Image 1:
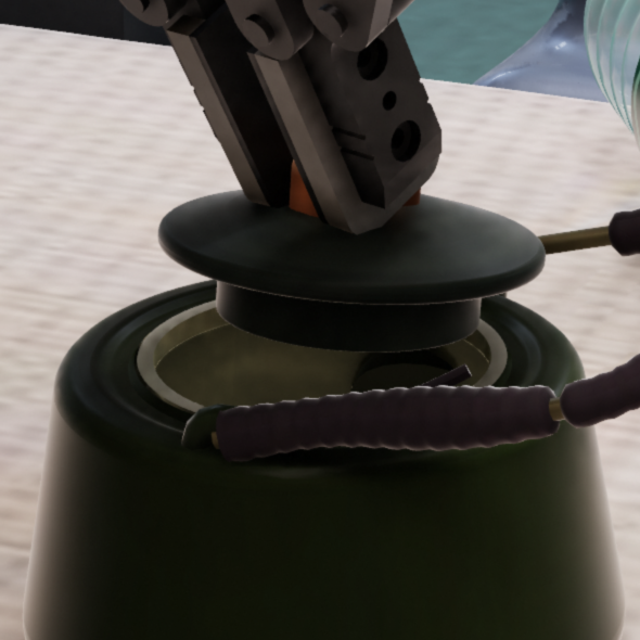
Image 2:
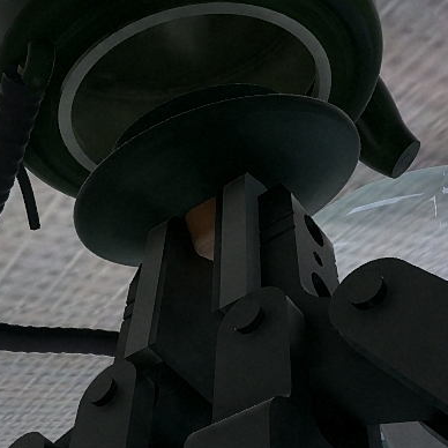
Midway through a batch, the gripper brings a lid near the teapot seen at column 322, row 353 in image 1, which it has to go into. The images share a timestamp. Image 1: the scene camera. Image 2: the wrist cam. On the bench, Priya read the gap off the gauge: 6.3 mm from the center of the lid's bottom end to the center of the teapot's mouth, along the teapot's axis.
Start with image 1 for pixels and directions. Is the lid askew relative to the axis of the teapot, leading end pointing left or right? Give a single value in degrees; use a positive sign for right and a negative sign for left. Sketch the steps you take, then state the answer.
Leading end at [347, 314]
10 mm back along its center line: [351, 254]
If it were straight, that would be at [347, 256]
The difference has a component of 4.6 px right
At about 6.32 px/mm, that's 4.6 / 6.32 = 0.7 mm
Its tail end leans asin(0.7 / 10) = 4° that way, so its leading end points left
So: -4
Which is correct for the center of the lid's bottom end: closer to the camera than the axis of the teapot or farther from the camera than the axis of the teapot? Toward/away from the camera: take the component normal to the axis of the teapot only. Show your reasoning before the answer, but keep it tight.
Image 1: leading end at [347, 314], teapot at [322, 353]
Image 2: leading end at [203, 147], teapot at [197, 112]
Let g be the gap along the axis, d the offset away from image 1's camera, and s the offset to the right in image 1
s ≈ 4.1 mm
In image 1 it looks 6.1 mm out along the axis: 0.92 g + 0.39 d = 6.1
In image 2 it looks -0.4 mm across the axis (right is positive): 0.96 d - 0.3 s = -0.4
Solving: g = 6.3 mm, d = 0.9 mm
So: farther
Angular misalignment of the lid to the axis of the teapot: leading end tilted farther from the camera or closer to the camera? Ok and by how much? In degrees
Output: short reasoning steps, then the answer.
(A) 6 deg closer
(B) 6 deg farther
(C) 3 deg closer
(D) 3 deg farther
If it were straight, the lid would be seen about 68° from end-on
It's seen about 74° from end-on
Its tail end leans 74 - 68 = 6° farther from the camera, so its leading end points closer to the camera
So: A
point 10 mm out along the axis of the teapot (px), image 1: [322, 295]
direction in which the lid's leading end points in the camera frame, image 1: [-0.08, 0.96, 0.28]
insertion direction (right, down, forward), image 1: [-0.01, 0.92, 0.39]
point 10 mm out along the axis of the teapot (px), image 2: [206, 148]
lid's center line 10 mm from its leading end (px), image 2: [217, 185]
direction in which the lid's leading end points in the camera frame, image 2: [-0.28, -0.86, 0.42]
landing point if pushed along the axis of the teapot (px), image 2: [198, 124]
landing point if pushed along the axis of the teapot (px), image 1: [348, 351]
